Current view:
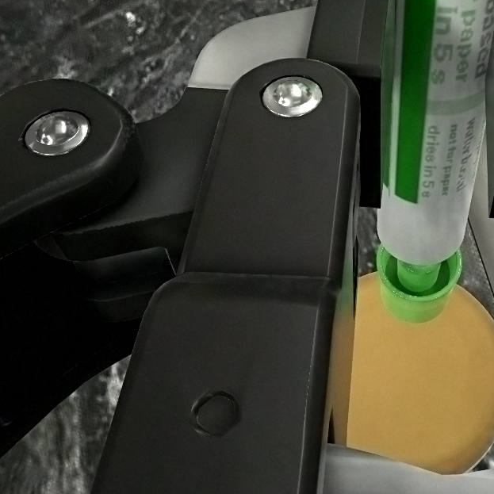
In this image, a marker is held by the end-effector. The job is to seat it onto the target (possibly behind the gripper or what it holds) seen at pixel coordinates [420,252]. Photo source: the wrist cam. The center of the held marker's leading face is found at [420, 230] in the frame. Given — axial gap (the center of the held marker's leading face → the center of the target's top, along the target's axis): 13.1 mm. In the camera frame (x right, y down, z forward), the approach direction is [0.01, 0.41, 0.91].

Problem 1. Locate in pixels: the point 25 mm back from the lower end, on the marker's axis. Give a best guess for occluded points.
[429, 143]
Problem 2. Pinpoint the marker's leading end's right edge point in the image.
[464, 235]
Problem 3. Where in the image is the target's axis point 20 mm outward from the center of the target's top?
[424, 216]
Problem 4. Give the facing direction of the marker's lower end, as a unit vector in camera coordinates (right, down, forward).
[-0.02, 0.62, 0.78]
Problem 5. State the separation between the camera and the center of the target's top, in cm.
15.1 cm
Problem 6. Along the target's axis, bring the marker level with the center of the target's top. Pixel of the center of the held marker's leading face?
[417, 252]
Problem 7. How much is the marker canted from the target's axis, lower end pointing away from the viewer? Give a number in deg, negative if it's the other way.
-14.3
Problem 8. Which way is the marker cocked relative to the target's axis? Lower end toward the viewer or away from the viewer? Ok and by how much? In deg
14.3 degrees toward
